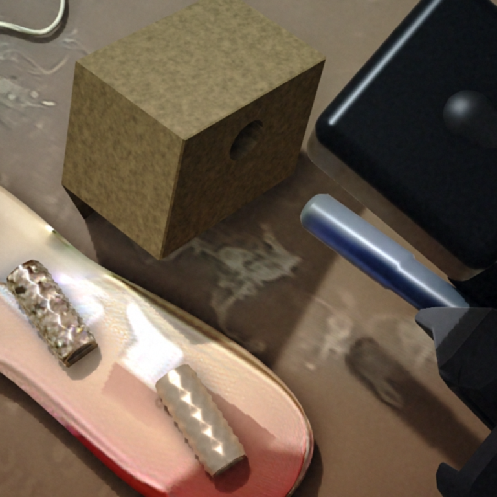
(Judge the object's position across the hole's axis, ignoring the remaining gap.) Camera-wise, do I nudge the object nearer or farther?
nearer
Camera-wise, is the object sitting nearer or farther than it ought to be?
farther
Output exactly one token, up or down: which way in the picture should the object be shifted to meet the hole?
up
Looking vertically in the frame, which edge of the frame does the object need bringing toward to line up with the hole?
The top edge
